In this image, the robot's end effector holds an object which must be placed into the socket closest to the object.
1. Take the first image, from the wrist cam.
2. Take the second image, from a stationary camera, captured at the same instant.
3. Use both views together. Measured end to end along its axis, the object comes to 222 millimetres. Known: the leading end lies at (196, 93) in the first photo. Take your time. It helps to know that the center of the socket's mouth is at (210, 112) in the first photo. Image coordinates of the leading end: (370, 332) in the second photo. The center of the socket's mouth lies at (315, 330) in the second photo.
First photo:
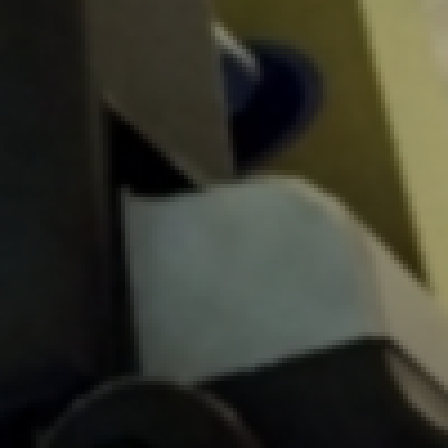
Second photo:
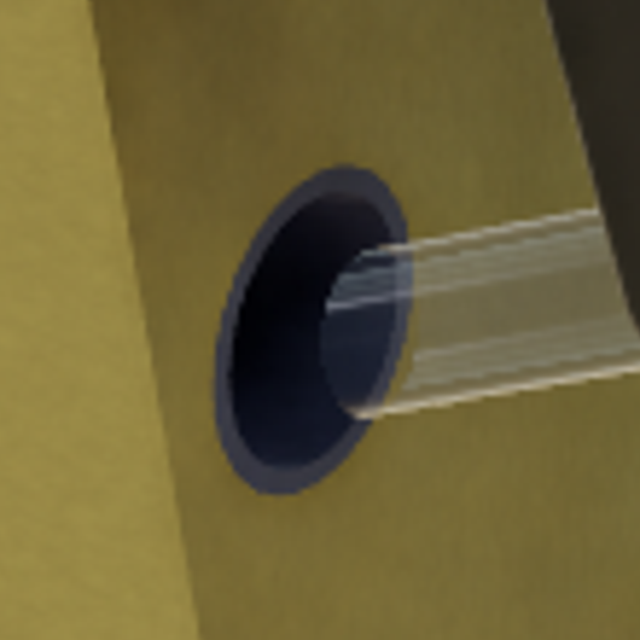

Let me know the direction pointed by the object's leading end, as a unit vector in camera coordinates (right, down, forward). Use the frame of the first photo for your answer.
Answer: [0.48, 0.51, 0.72]

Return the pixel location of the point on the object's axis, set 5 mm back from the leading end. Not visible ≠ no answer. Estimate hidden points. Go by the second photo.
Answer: (483, 312)

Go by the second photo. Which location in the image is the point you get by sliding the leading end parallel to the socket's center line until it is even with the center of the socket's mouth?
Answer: (317, 326)

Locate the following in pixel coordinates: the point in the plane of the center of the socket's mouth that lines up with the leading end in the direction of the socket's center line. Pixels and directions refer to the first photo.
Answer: (208, 114)

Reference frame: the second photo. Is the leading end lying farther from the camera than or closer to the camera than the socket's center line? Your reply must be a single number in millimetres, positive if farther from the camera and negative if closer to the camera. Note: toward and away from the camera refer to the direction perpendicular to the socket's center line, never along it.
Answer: 0.1

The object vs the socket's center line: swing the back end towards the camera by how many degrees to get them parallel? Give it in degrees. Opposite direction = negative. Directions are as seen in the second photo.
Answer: 0

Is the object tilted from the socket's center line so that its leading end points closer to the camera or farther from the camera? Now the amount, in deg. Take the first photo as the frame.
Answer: Farther, 10°

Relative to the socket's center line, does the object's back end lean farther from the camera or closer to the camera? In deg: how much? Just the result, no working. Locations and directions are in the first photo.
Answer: Closer, 10°
